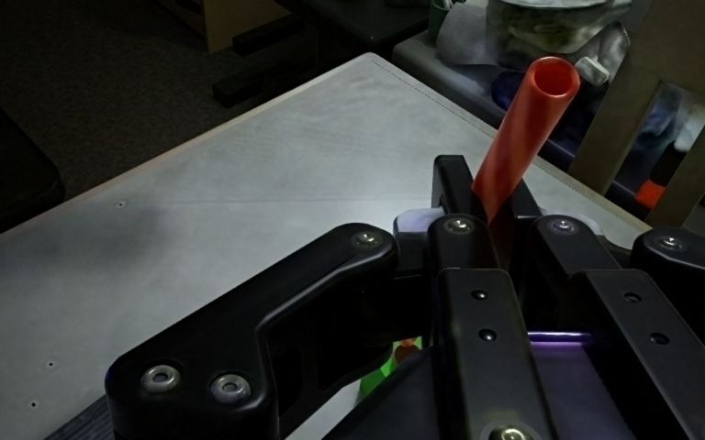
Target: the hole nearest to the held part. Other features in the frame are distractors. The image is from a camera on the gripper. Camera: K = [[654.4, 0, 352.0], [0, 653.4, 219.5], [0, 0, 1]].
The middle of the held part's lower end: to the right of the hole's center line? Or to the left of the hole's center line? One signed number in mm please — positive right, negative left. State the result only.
-3.0
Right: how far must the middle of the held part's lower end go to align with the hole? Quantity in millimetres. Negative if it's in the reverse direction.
3.0
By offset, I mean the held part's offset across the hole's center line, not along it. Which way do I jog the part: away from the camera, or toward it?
toward
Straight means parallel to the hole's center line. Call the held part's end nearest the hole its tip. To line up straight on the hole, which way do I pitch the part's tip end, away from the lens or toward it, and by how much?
Toward the lens, 22°
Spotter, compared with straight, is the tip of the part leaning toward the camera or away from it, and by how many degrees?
Away from the camera, 22°
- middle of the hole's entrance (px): (408, 355)
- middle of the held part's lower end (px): (406, 338)
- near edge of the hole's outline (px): (405, 367)
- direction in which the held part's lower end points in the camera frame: [-0.03, 0.35, 0.94]
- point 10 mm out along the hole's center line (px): (411, 344)
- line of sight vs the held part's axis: 12°
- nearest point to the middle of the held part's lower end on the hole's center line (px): (410, 348)
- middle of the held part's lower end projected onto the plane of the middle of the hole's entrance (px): (404, 345)
